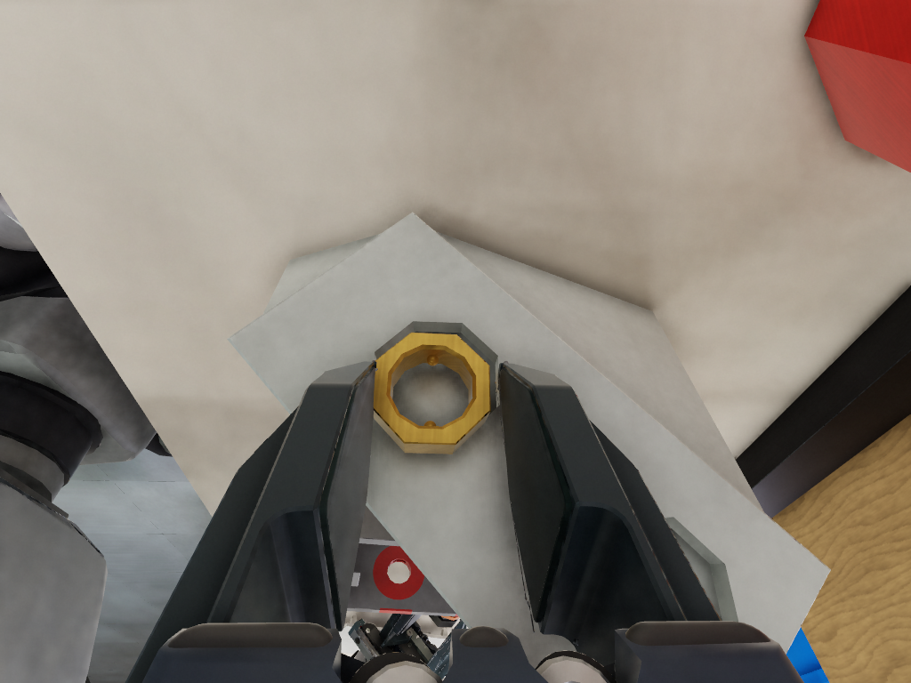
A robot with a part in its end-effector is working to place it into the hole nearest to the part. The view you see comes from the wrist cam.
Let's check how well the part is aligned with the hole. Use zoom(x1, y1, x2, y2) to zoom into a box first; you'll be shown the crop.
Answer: zoom(300, 230, 600, 530)
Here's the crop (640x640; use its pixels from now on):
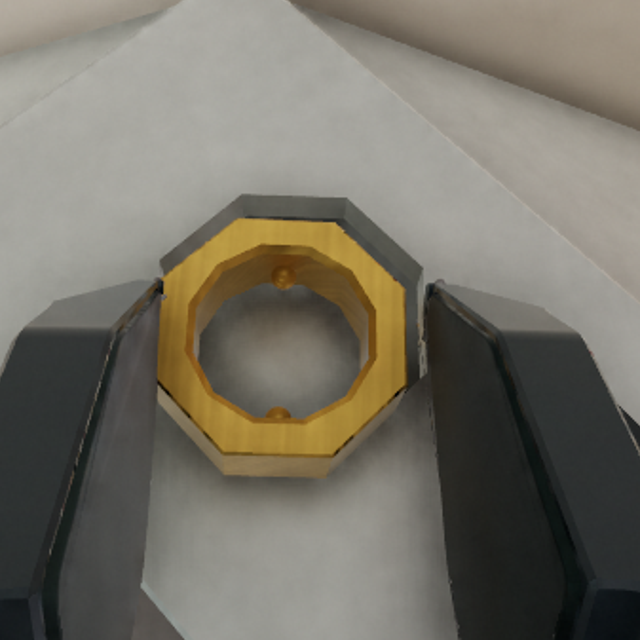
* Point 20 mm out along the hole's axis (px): (292, 243)

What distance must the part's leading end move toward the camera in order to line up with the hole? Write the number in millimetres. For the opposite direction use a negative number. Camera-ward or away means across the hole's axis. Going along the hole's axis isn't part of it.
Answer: -6.4

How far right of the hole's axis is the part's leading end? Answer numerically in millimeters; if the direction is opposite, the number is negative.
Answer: -1.3

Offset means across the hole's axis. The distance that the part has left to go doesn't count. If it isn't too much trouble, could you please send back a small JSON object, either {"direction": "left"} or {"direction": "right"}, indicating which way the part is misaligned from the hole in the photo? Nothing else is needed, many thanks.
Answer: {"direction": "left"}
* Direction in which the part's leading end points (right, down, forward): [-0.08, 0.45, 0.89]
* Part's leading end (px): (279, 360)
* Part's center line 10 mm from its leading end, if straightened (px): (279, 330)
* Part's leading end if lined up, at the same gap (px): (290, 309)
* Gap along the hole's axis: 1.7 mm
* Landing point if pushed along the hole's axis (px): (279, 365)
